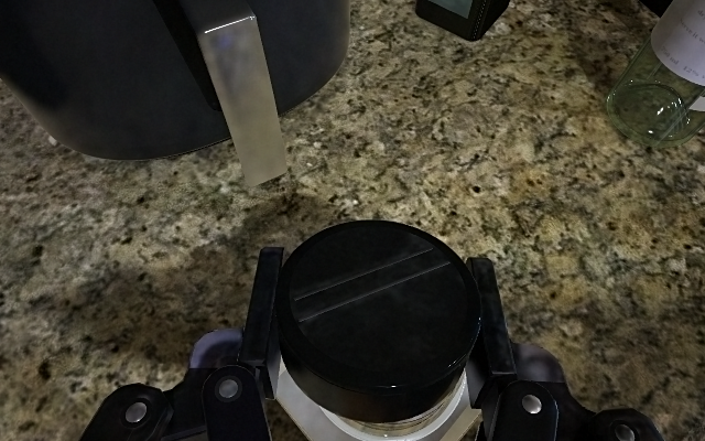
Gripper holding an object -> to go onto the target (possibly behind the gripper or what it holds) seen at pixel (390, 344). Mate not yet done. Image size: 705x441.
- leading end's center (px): (373, 330)
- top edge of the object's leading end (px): (369, 259)
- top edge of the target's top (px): (387, 271)
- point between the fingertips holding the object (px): (374, 260)

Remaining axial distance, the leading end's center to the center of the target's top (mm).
Hard to tell from nearly end-on: probably 6 to 22 mm. A side view would help.
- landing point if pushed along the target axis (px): (371, 340)

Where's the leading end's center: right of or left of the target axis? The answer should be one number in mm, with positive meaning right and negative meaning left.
-6.0

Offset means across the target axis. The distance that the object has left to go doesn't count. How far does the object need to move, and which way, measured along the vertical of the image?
1.2 mm toward the bottom

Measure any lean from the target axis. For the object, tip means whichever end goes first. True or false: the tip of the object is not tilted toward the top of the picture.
True

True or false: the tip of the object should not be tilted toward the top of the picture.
False
